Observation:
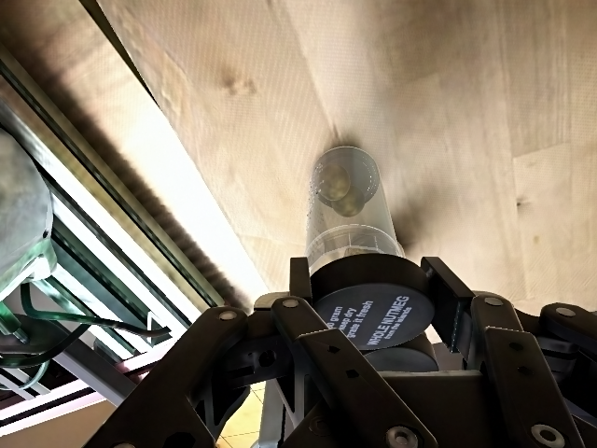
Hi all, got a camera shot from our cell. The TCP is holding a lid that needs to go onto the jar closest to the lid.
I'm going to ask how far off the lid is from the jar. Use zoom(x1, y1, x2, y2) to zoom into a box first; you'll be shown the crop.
zoom(200, 140, 450, 390)
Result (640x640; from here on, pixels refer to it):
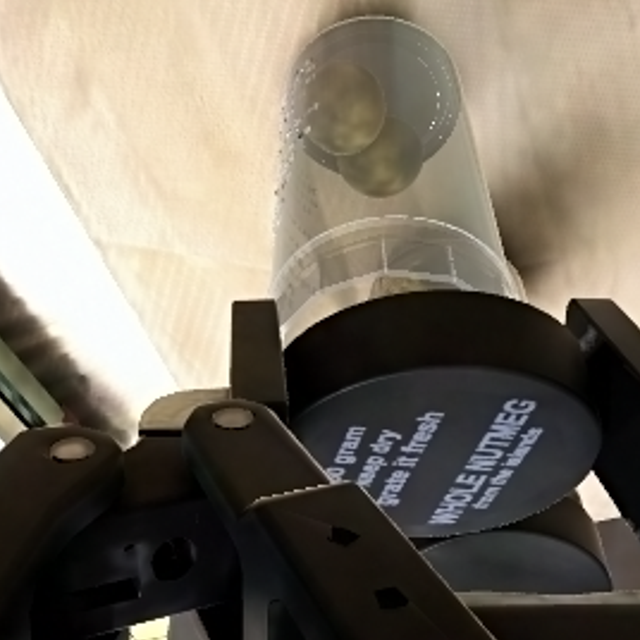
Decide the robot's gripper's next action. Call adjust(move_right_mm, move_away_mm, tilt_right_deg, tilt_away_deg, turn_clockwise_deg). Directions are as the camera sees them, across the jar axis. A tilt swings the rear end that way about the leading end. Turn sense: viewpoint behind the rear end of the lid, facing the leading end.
adjust(-4.1, 6.7, -1, -12, 0)
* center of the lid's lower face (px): (424, 388)
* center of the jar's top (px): (396, 370)
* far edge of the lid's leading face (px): (431, 467)
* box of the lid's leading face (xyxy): [267, 288, 584, 468]
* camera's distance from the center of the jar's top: 17.9 cm
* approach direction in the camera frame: [0.04, -0.57, 0.82]
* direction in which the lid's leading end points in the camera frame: [0.00, -0.73, 0.69]
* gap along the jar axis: 1.17 cm
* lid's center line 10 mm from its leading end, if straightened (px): (430, 435)
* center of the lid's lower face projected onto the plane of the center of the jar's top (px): (417, 339)
